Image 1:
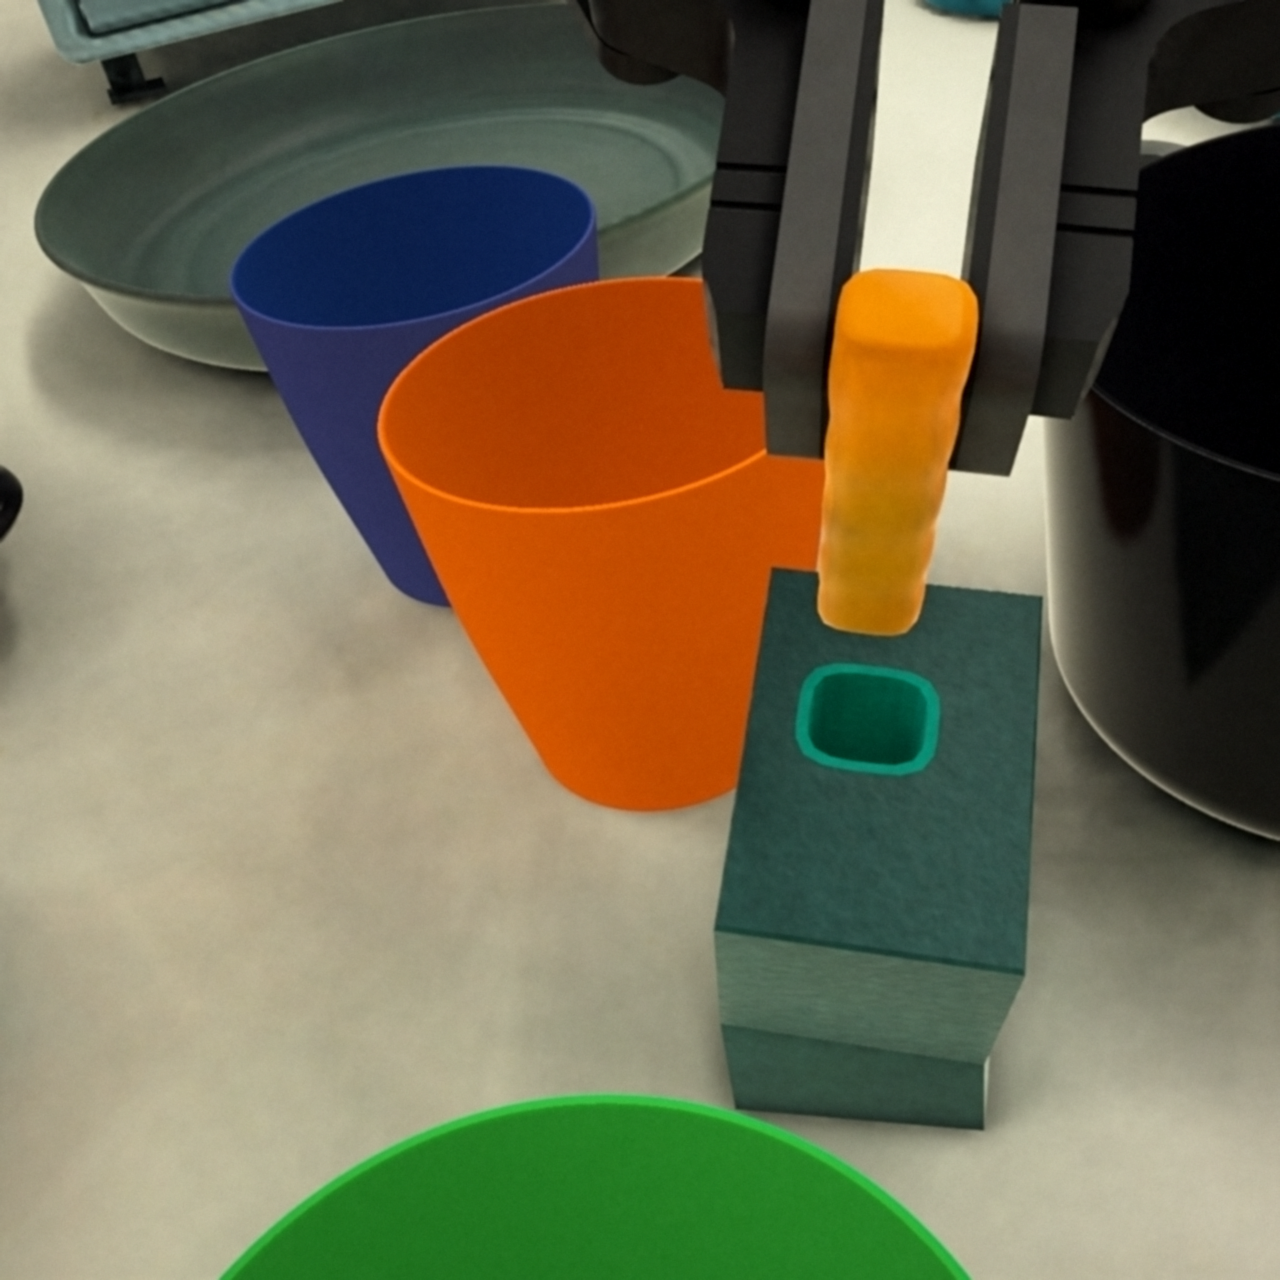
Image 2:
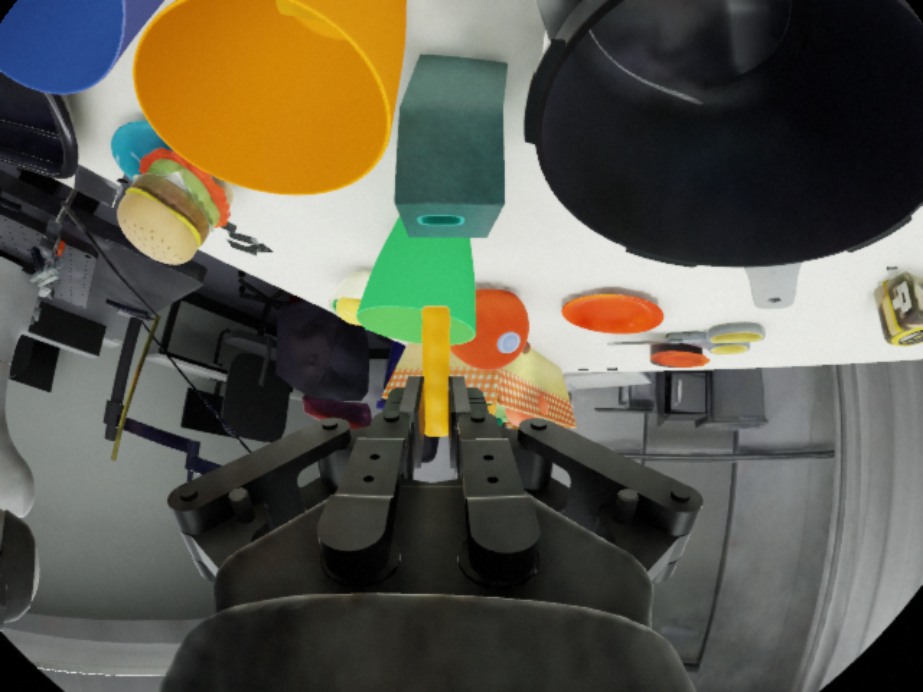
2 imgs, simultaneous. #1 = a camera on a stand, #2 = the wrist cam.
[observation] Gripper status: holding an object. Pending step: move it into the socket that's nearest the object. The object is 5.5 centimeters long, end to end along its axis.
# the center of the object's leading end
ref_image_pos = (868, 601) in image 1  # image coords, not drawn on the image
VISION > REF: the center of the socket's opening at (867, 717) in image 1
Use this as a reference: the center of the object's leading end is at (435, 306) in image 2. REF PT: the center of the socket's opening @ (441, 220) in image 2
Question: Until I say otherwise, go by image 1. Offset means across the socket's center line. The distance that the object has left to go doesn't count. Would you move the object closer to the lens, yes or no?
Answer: No

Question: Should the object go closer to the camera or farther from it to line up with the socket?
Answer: Farther

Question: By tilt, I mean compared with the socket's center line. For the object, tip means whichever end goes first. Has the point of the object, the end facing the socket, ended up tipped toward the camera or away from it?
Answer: Away from it

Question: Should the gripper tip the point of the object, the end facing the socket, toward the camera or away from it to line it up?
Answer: Toward the camera
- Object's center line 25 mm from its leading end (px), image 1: (881, 492)
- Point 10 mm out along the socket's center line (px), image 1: (872, 680)
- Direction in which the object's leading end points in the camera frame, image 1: [0.09, 0.40, 0.91]
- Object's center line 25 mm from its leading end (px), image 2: (436, 367)
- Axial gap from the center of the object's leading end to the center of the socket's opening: 34 mm
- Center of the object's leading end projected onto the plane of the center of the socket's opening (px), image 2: (436, 223)
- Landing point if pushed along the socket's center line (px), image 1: (851, 742)

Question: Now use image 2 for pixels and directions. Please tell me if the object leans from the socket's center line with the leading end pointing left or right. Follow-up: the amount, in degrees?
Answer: 0°
